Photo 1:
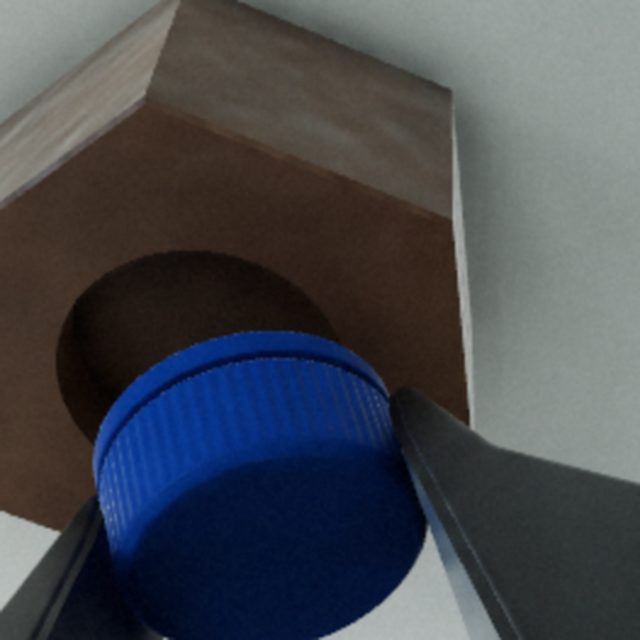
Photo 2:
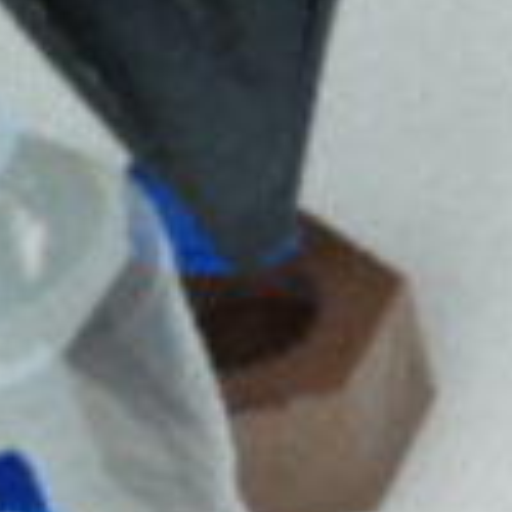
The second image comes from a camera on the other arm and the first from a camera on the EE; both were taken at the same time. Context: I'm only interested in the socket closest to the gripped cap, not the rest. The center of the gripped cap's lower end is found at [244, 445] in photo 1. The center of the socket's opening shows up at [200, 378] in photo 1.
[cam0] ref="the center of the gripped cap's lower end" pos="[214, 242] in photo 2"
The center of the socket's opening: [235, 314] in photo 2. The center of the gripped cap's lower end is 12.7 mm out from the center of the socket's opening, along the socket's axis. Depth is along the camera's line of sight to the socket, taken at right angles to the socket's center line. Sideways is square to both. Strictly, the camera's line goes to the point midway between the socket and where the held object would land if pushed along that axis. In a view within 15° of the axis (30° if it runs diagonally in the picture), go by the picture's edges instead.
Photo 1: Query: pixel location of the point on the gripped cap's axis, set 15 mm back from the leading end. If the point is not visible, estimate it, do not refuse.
[276, 558]
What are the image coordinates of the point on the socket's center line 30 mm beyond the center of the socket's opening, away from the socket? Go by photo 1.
[158, 564]
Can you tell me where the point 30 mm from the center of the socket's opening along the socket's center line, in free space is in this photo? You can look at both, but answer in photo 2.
[194, 187]
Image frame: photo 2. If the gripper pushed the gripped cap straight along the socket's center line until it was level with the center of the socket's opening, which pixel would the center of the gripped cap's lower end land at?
[231, 294]
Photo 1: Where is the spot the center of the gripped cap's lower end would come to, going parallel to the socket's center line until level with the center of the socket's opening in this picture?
[257, 373]
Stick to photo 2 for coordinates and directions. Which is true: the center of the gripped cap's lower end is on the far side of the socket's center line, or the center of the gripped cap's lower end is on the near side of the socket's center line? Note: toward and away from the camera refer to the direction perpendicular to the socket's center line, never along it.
Far side
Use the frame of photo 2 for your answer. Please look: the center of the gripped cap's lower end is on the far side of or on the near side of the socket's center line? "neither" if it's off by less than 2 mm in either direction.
Far side
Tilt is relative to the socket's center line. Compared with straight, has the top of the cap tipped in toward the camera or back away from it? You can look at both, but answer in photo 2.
It has tipped 15 degrees back away from the camera.
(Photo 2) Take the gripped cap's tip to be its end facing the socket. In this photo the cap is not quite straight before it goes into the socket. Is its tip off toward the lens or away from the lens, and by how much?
Toward the lens, 15°
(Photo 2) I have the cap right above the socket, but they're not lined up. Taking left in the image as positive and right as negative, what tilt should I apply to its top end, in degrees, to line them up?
12°
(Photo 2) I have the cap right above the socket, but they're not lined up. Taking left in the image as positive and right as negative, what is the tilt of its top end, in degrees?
-12°
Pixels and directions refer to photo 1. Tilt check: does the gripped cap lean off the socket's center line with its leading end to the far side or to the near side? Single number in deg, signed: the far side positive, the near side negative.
-6
